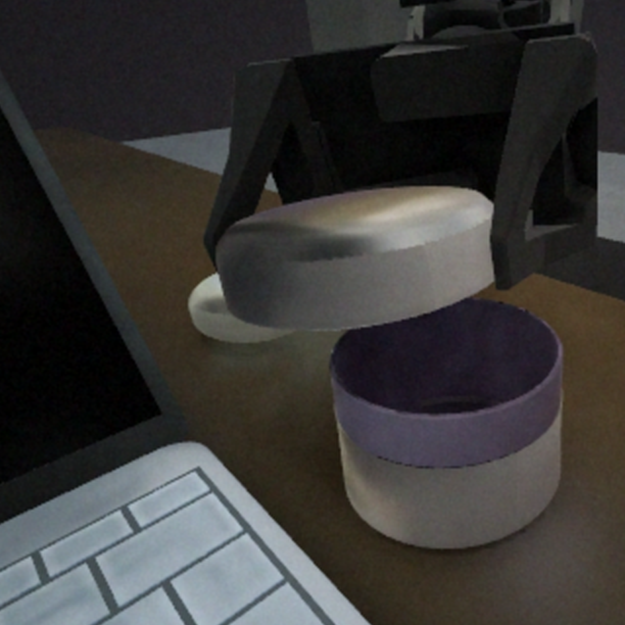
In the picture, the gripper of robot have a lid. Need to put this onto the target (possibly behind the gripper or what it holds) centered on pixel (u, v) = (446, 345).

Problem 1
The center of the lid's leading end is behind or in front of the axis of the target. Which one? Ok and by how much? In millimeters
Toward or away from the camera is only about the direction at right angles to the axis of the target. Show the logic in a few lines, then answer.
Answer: Lower end at (371,278), target at (446,345)
Gap along the axis ≈ 19.2 mm
Pushed straight on, it lands at (379,341)
Its miss has a component of 10.3 px away from the viewer
Scale that way ≈ 1.8 px/mm
Offset = 10.3 / 1.8 = 5.7 mm
=> behind, 5.7 mm
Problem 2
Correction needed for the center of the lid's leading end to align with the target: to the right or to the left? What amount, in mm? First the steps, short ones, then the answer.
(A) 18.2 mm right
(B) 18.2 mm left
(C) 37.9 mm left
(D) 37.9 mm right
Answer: Lower end at (371,278), target at (446,345)
Gap along the axis ≈ 19.2 mm
Pushed straight on, it lands at (379,341)
Its miss has a component of 66.4 px to the left
Scale that way ≈ 3.64 px/mm
Offset = 66.4 / 3.64 = 18.2 mm
=> A
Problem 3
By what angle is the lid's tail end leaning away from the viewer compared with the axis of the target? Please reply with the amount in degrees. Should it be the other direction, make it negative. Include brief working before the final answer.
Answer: Lower end at (371,278)
10 mm back along its center line: (365,241)
If it were straight, that would be at (367,241)
The difference has a component of 1.1 px away from the viewer
At about 1.3 px/mm, that's 1.1 / 1.3 = 0.8 mm
Its tail end leans asin(0.8 / 10) = 5° that way, so its lower end points toward the viewer
=> 5
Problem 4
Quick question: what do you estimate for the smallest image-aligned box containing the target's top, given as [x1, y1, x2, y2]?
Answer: [330, 296, 562, 416]
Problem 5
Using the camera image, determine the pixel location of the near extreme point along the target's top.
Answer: (461,417)
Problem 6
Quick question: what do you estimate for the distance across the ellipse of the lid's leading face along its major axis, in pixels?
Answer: 281 px
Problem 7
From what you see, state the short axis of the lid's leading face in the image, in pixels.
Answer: 85 px
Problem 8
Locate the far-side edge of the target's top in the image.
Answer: (437,297)
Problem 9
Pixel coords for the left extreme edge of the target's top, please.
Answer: (328,357)
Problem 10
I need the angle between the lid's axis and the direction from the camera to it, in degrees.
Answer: 73°
